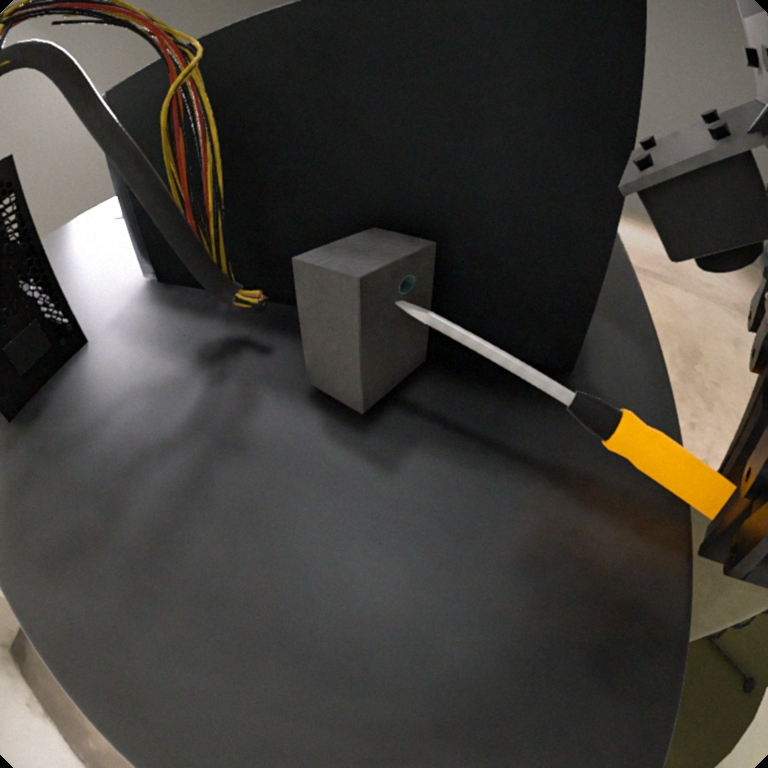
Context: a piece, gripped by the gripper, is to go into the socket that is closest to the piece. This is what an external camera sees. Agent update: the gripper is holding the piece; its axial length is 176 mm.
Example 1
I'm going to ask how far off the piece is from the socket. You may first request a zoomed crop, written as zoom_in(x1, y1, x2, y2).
zoom_in(360, 260, 470, 370)
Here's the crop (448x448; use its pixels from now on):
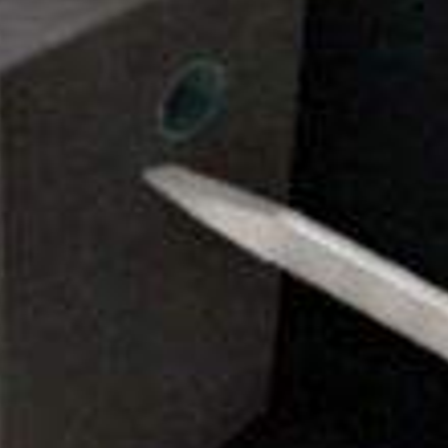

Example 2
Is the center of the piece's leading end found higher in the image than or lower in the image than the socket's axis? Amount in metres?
Lower, 0.0076 m

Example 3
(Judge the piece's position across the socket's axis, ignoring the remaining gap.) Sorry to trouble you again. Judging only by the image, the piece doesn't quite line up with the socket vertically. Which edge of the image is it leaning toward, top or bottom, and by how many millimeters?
Bottom, 7.6 mm

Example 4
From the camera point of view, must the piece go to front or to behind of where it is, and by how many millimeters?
To behind, 2.4 mm

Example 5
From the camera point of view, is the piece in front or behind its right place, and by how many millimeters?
In front, 2.4 mm

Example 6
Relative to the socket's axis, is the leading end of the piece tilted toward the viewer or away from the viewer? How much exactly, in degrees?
Toward, 7°

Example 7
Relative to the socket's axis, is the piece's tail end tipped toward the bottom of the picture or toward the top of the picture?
Down

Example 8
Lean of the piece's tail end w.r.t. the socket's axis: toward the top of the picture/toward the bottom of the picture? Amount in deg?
Down, 7°

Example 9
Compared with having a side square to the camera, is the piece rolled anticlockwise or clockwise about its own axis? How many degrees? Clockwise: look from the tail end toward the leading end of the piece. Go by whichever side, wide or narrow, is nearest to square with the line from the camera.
Anticlockwise, 17°

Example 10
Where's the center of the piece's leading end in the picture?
x=158, y=171

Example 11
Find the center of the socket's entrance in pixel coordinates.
x=191, y=99

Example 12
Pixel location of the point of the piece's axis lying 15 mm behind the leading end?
x=293, y=242

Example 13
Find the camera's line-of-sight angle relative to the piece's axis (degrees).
67°

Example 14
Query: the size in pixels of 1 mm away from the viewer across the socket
5.3

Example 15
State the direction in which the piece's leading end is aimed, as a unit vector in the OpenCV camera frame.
[-0.80, -0.50, 0.32]

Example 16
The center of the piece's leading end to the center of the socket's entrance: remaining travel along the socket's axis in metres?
0.0006 m

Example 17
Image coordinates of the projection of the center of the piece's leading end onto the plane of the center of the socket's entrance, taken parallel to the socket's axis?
x=153, y=170

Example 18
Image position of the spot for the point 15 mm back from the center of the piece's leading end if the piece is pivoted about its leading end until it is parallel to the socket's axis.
x=294, y=222

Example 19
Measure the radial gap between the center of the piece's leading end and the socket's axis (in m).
0.0079 m
